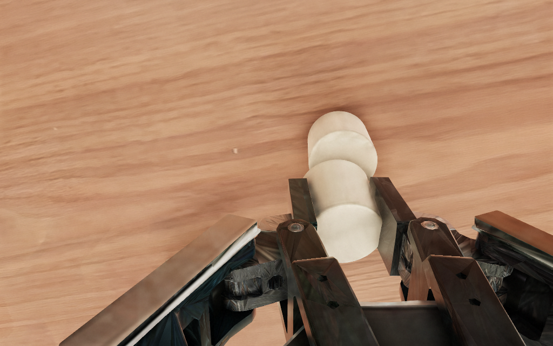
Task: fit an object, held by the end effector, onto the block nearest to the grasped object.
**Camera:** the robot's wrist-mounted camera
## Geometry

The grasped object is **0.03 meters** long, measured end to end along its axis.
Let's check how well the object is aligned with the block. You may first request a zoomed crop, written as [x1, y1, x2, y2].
[210, 70, 400, 260]
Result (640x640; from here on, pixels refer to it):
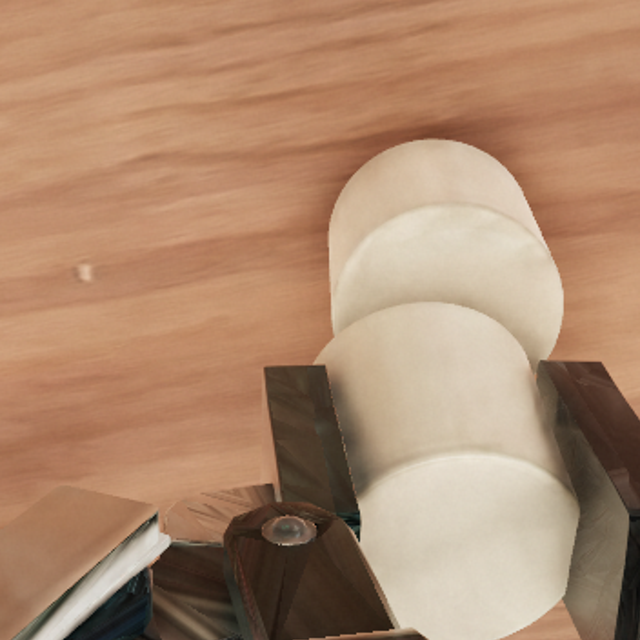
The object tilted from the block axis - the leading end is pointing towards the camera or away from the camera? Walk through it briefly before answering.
If it were straight, the object would be seen about 26° from end-on
It's seen about 37° from end-on
Its tail end leans 37 - 26 = 11° away from the camera, so its leading end points towards the camera
=> Towards
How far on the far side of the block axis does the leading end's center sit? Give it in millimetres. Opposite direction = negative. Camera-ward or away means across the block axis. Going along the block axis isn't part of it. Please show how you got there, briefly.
Leading end at [416, 396], block at [447, 314]
Gap along the axis ≈ 2.9 mm
Pushed straight on, it lands at [414, 386]
Its miss has a component of 62.8 px away from the camera
Scale that way ≈ 7.23 px/mm
Offset = 62.8 / 7.23 = 8.7 mm
=> 8.7
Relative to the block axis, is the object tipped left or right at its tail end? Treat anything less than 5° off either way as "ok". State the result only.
ok
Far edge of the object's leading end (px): [436, 482]
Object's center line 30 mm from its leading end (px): [454, 558]
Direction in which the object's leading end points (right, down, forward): [-0.03, -0.55, 0.83]
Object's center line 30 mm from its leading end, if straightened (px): [439, 519]
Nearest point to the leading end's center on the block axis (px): [450, 323]
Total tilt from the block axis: 11°
